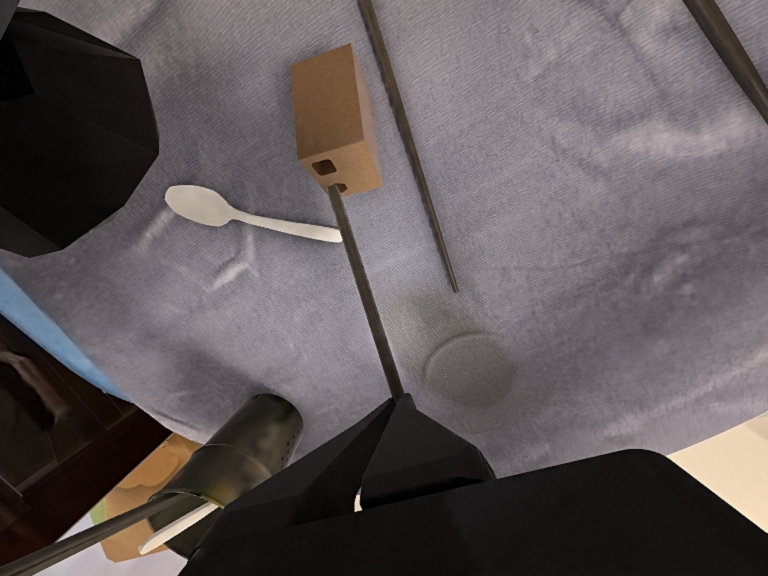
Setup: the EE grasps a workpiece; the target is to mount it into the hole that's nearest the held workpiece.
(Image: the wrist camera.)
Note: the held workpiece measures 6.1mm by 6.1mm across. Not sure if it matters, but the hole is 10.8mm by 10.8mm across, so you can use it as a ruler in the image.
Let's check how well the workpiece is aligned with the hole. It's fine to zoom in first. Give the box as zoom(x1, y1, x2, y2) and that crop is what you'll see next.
zoom(270, 130, 380, 240)
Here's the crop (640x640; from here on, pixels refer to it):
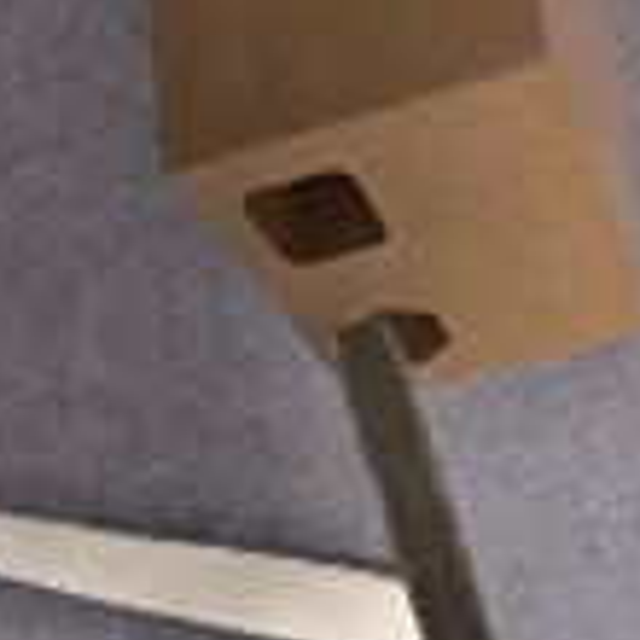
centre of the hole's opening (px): (317, 220)
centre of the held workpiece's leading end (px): (361, 331)
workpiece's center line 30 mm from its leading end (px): (453, 620)
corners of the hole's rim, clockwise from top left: (233, 197), (346, 165), (395, 241), (290, 270)
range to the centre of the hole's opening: 14.5 cm
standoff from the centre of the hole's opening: 9 mm
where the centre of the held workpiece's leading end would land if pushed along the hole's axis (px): (352, 244)
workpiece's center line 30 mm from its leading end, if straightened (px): (393, 635)
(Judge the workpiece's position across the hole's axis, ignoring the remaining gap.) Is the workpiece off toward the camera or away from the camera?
away from the camera
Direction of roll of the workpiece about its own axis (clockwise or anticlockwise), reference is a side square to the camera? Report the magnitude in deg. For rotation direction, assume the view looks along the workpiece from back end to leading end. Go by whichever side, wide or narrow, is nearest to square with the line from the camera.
Hard to tell from this view: somewhere between 18° clockwise and 12° anticlockwise. A closer look or another angle would help.
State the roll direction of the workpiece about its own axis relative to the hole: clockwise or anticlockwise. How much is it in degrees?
Can't tell exactly from this view: probably between 15° clockwise and 15° anticlockwise. A closer look or another angle would help.
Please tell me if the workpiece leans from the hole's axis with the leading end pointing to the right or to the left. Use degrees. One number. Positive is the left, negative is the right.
+10
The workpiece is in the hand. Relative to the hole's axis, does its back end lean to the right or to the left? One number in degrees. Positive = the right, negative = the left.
+10
